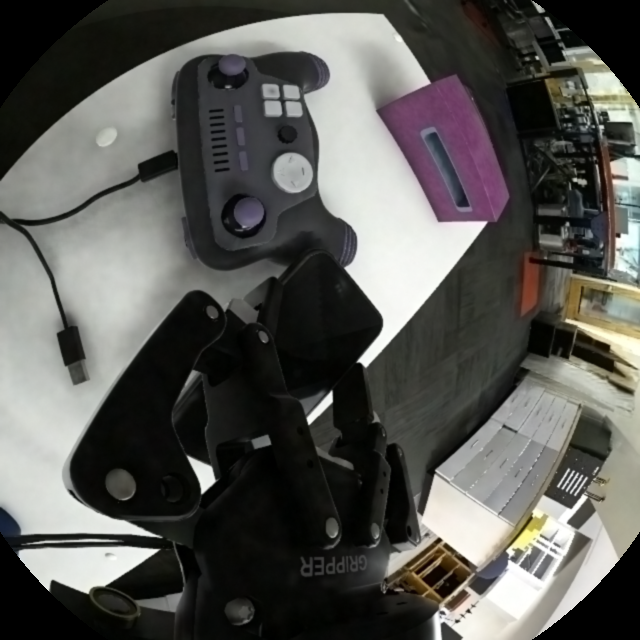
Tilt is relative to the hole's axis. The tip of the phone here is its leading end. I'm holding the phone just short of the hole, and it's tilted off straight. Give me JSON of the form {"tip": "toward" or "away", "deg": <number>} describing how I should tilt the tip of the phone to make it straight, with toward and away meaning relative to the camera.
{"tip": "away", "deg": 5}

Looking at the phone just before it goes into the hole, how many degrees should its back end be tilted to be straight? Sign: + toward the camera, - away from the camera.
+5°

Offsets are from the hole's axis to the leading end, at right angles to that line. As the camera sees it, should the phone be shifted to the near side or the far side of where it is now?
the far side

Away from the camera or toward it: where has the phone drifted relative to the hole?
Toward it

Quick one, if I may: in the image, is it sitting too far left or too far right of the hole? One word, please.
right

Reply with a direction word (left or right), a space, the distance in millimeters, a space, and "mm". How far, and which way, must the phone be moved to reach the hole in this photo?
left 6 mm
